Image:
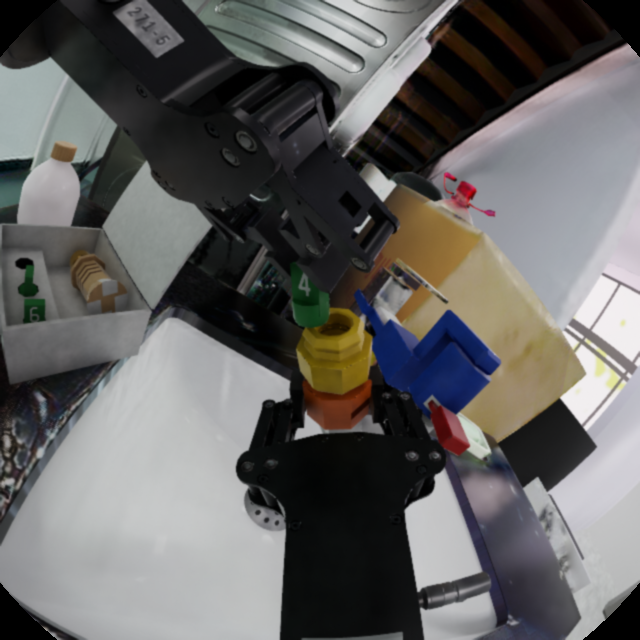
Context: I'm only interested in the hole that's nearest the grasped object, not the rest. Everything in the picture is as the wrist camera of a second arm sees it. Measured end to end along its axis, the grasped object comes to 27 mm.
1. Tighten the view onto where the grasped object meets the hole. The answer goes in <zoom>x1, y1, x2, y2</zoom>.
<zoom>250, 260, 370, 380</zoom>
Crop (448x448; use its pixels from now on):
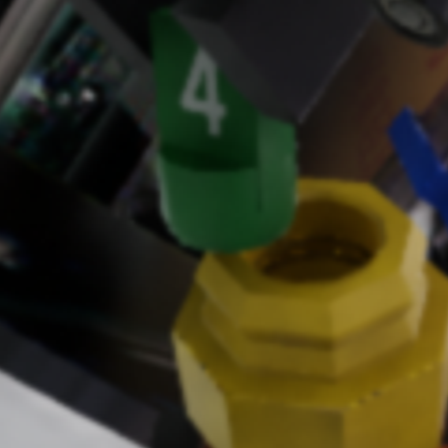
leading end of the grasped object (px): (231, 227)
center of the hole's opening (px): (311, 234)
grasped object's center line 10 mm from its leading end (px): (226, 151)
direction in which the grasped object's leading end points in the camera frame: [0.04, 0.90, 0.44]
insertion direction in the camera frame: [0.08, 0.80, 0.60]
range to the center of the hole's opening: 13.5 cm
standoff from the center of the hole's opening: 3.8 mm
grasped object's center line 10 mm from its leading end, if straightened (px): (222, 159)
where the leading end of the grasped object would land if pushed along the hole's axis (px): (234, 251)

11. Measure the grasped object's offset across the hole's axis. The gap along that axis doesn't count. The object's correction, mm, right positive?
9.8 mm

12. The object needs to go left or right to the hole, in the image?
Right

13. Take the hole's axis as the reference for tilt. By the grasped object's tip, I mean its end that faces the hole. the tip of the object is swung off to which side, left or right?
left

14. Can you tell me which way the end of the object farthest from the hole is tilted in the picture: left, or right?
Right

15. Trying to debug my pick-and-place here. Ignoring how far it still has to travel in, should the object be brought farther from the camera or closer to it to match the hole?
Farther

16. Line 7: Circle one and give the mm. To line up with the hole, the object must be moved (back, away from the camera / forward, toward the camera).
Back, away from the camera, 1.8 mm

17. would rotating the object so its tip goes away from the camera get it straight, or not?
yes

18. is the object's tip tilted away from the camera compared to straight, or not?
no
